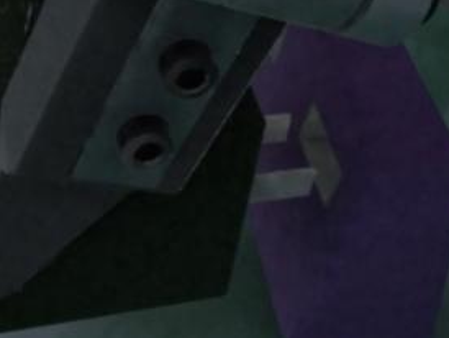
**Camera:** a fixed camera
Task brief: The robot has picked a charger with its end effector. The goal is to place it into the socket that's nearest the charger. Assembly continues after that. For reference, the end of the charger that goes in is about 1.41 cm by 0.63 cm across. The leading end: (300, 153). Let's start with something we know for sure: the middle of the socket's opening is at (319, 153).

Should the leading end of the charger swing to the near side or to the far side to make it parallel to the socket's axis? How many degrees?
2° to the far side
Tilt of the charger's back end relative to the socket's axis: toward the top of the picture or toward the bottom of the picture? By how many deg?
8° down
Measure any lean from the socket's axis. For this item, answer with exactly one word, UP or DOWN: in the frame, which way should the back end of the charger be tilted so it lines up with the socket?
UP
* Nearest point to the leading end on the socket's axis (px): (296, 152)
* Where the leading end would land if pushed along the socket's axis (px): (323, 154)
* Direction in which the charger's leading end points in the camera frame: [0.95, -0.10, 0.29]
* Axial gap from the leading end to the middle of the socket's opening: 4.3 mm
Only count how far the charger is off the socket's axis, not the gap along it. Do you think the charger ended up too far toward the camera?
Yes
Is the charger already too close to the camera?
Yes
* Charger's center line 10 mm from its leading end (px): (244, 160)
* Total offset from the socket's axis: 1.7 mm
